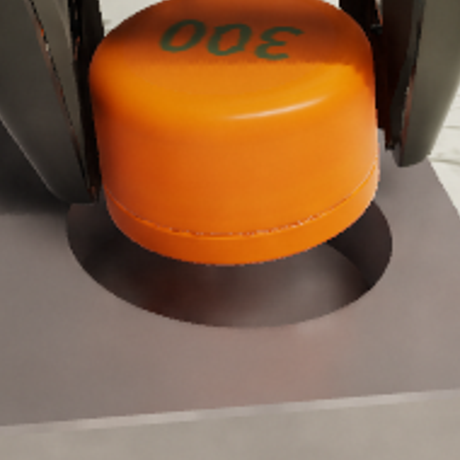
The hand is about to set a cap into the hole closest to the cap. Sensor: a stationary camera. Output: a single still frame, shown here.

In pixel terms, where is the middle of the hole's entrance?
(233, 224)
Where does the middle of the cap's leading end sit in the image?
(244, 179)
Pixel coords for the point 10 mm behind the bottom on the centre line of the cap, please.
(236, 104)
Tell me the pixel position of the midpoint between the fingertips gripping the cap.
(238, 138)
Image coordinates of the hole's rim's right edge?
(392, 239)
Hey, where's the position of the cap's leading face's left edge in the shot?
(107, 184)
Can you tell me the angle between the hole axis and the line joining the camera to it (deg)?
56
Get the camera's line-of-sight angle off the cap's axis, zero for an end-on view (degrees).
55
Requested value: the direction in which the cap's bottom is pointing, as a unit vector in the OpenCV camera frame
[0.00, 0.85, 0.52]
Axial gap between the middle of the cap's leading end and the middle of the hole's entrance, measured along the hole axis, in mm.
5.0 mm
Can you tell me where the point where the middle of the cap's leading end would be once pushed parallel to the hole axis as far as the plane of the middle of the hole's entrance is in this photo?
(240, 216)
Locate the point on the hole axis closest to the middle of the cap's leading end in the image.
(237, 187)
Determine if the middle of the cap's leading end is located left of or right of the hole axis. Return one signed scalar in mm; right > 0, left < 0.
0.6
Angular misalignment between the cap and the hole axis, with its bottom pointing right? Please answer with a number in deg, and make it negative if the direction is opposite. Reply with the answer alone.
10
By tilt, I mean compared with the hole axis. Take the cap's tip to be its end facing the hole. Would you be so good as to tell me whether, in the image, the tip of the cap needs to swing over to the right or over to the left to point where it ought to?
It needs to swing 10° over to the left.
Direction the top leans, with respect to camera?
Toward the camera.
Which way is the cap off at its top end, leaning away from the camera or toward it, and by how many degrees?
Toward the camera, 4°
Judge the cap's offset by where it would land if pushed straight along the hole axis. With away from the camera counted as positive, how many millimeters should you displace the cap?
-1.9 mm
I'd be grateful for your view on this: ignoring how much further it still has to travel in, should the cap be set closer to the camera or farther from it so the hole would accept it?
closer
